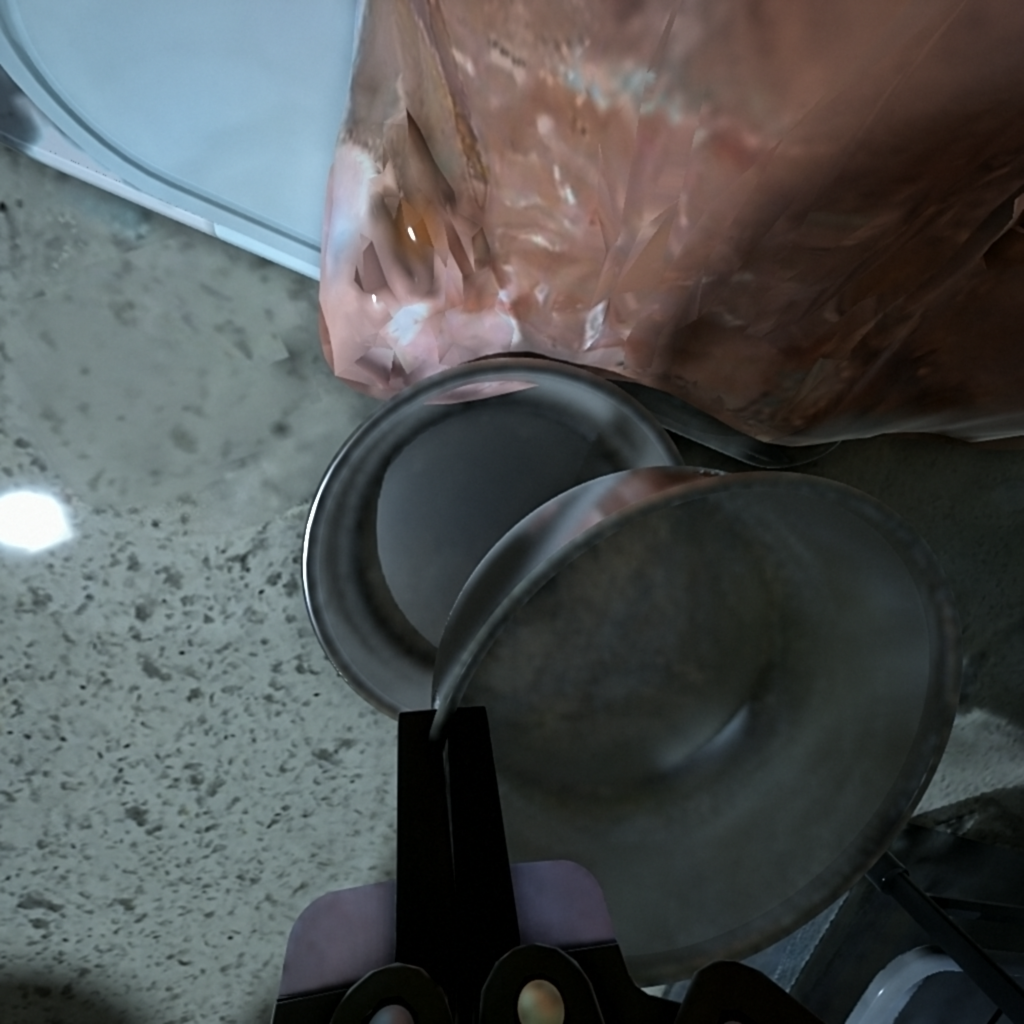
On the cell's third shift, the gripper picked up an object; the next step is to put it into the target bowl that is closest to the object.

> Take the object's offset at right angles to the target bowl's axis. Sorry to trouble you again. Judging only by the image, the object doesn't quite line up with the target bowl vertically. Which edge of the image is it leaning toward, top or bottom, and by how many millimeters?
Bottom, 8.6 mm
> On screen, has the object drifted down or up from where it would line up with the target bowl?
Down
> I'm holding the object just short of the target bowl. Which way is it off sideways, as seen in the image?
Right.
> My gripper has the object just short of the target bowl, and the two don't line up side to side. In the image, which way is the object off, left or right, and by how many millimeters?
Right, 19.9 mm
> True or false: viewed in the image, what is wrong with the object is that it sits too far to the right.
True
